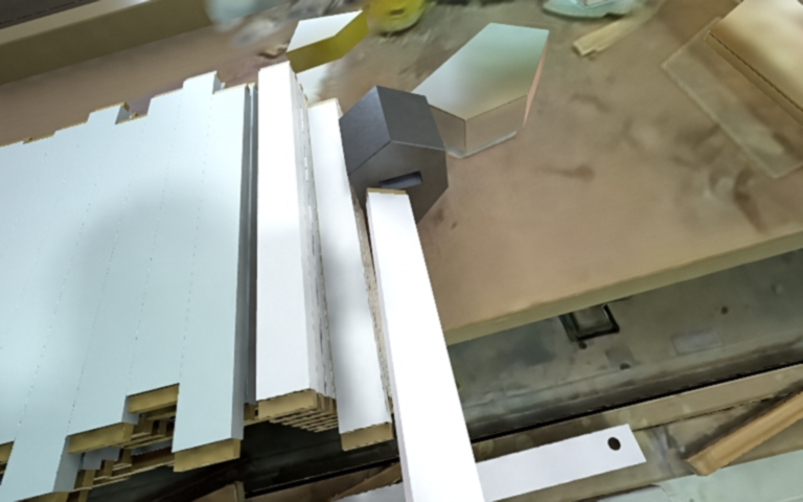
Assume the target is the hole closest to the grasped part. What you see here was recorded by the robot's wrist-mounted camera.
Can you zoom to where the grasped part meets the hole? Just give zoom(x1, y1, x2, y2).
zoom(280, 150, 490, 360)
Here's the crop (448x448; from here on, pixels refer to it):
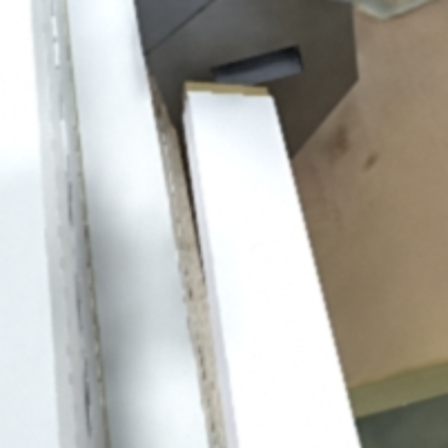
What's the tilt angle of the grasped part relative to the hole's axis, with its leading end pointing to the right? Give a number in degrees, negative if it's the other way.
1
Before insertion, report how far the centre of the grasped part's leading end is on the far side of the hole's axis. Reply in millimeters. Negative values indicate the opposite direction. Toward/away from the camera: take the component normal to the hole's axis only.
1.1
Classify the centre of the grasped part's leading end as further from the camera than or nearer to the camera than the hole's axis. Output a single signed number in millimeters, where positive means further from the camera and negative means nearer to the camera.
1.1
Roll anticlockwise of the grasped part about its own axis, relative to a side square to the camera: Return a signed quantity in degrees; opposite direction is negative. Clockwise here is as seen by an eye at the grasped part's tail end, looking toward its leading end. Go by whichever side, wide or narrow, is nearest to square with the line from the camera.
-19
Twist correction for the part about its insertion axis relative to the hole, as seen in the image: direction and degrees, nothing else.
counterclockwise 23°
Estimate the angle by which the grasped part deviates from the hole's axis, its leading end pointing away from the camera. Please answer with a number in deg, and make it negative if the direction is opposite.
9
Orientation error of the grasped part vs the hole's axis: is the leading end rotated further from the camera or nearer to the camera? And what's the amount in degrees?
9° further
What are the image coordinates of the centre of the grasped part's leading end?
(224, 90)
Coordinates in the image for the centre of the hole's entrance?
(257, 69)
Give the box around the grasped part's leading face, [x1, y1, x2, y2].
[181, 80, 267, 100]
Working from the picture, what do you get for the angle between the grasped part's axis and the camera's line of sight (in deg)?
40
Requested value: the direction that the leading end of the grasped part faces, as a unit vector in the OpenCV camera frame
[-0.15, -0.74, 0.65]
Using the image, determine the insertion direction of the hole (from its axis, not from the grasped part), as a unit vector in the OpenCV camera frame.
[-0.19, -0.83, 0.52]
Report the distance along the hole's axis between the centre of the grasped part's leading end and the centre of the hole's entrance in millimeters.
3.4 mm
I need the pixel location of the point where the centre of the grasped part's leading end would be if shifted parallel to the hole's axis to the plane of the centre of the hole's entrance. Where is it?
(222, 81)
